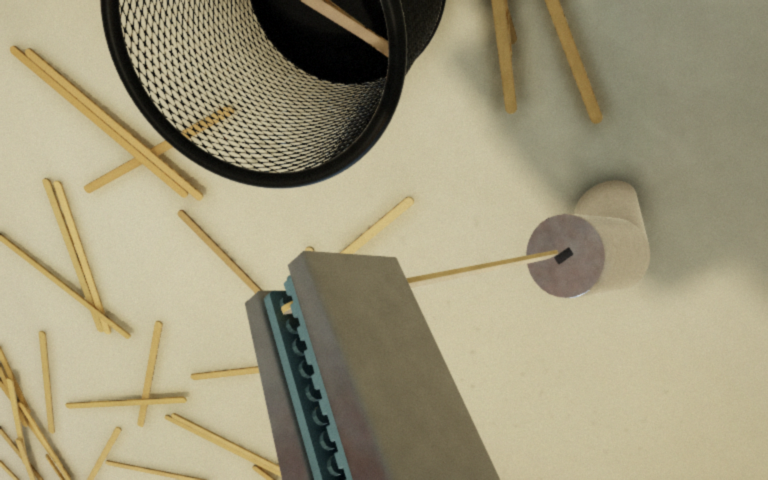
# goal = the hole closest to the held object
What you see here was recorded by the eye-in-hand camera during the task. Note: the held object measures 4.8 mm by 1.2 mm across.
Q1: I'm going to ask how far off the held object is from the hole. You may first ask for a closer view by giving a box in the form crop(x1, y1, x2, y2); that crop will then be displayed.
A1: crop(500, 180, 650, 330)
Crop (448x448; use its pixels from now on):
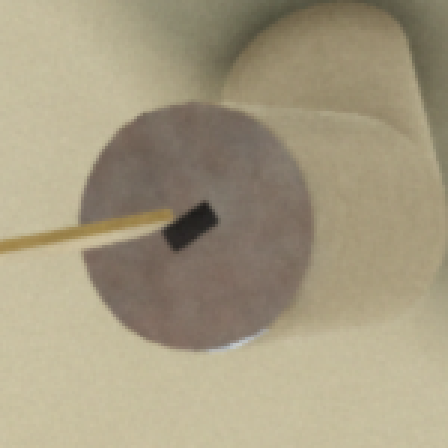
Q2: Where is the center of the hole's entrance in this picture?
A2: (190, 226)
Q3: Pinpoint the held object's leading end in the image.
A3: (160, 222)
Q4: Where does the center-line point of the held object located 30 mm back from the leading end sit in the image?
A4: (20, 249)
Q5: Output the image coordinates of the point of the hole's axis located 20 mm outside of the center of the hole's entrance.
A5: (108, 229)
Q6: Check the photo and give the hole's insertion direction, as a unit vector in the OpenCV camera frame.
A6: [0.66, 0.01, 0.75]
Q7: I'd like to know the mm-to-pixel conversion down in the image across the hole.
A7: 8.6
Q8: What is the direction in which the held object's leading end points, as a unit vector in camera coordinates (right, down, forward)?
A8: [0.63, -0.07, 0.77]
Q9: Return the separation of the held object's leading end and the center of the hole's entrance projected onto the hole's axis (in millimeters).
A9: 23.1 mm
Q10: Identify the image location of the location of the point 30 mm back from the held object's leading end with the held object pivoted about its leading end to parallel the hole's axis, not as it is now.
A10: (11, 225)
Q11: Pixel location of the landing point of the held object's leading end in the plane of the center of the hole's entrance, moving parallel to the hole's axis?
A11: (252, 219)
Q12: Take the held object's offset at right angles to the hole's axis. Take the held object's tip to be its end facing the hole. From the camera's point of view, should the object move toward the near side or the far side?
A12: Toward the far side.
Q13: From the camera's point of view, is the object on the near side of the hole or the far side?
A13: The near side.
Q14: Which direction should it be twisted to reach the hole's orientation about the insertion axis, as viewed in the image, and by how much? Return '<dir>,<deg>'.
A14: counterclockwise,8
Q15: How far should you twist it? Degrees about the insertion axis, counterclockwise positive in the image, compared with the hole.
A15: +8
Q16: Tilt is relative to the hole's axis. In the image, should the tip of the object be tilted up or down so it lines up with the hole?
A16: down
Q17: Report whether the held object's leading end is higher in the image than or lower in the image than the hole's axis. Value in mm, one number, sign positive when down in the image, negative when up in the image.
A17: -0.6
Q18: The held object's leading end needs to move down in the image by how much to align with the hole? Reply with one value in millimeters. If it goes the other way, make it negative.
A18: +0.6
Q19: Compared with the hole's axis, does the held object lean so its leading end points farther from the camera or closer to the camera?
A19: Farther
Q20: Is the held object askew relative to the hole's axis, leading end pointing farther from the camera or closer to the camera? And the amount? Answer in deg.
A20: Farther, 2 deg
